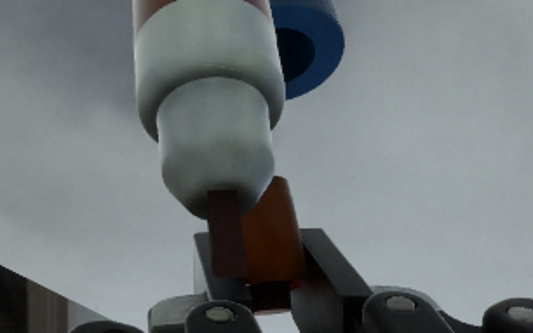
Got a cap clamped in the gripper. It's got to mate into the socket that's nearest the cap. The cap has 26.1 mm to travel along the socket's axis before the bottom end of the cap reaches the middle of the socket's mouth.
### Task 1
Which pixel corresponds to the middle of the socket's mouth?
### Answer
[273, 58]
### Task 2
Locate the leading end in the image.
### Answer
[255, 185]
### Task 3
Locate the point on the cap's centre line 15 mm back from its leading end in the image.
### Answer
[262, 250]
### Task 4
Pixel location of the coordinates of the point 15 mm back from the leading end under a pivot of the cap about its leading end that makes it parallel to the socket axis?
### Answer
[265, 243]
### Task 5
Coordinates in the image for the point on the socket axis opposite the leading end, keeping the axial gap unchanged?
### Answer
[293, 148]
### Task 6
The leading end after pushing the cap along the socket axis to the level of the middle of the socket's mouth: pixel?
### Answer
[240, 97]
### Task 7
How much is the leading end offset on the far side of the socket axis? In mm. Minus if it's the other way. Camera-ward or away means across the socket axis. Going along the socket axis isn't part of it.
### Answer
11
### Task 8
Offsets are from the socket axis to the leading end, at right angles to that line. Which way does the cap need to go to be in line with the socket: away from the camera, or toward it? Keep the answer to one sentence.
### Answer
It needs to go toward the camera.
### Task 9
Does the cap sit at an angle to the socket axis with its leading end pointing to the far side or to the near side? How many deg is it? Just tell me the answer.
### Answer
17.4° to the near side
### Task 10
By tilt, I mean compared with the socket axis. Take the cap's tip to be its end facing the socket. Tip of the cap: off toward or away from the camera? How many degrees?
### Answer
Toward, 17.4°
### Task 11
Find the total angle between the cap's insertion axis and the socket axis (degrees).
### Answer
17.7
